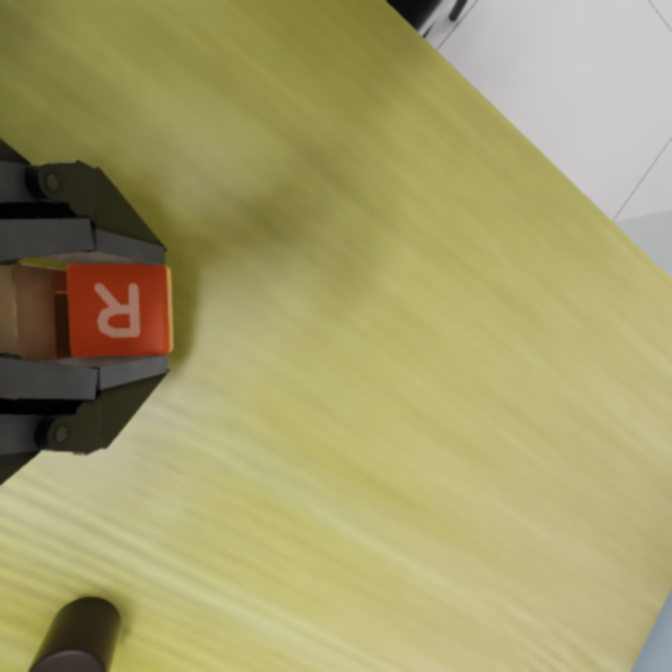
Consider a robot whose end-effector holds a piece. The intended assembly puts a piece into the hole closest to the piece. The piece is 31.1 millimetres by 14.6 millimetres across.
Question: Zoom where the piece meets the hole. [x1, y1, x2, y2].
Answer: [0, 190, 290, 480]
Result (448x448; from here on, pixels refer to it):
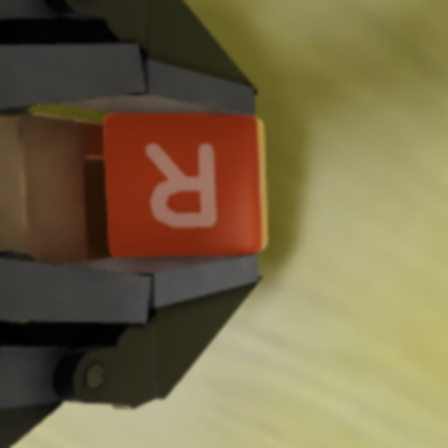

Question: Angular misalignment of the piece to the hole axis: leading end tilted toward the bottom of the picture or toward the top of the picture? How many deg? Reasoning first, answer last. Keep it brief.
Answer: Leading end at (114, 186)
30 mm back along its center line: (258, 184)
If it were straight, that would be at (251, 185)
The difference has a component of 1.4 px toward the top of the picture
At about 4.46 px/mm, that's 1.4 / 4.46 = 0.3 mm
Its back end leans asin(0.3 / 30) = 1° that way, so its leading end points toward the bottom of the picture
Answer: 1° down

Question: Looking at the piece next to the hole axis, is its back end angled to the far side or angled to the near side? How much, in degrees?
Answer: 12° to the far side

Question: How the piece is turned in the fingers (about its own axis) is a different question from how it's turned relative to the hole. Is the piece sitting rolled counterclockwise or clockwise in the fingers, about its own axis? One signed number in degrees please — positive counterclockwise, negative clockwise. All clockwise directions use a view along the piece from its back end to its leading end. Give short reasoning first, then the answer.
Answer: Across its leading end, its midline runs from (110, 115) to (117, 255)
Square in the fingers, that would run from (111, 115) to (117, 256)
So it's rolled about 0°
Answer: 0

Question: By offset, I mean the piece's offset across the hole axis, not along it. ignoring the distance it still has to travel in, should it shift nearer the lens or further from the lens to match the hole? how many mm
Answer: further from the lens, 1.9 mm

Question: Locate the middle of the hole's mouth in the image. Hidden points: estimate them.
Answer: (106, 229)

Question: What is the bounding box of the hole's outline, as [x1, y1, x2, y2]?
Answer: [82, 155, 128, 307]

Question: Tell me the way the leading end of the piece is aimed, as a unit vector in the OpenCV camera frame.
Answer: [-0.98, 0.03, -0.22]

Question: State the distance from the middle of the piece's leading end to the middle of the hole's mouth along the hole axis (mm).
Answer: 2.9

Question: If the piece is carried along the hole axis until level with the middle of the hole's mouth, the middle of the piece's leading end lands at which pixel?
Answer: (101, 186)

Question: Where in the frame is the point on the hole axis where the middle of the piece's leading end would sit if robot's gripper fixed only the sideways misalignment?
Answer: (119, 229)
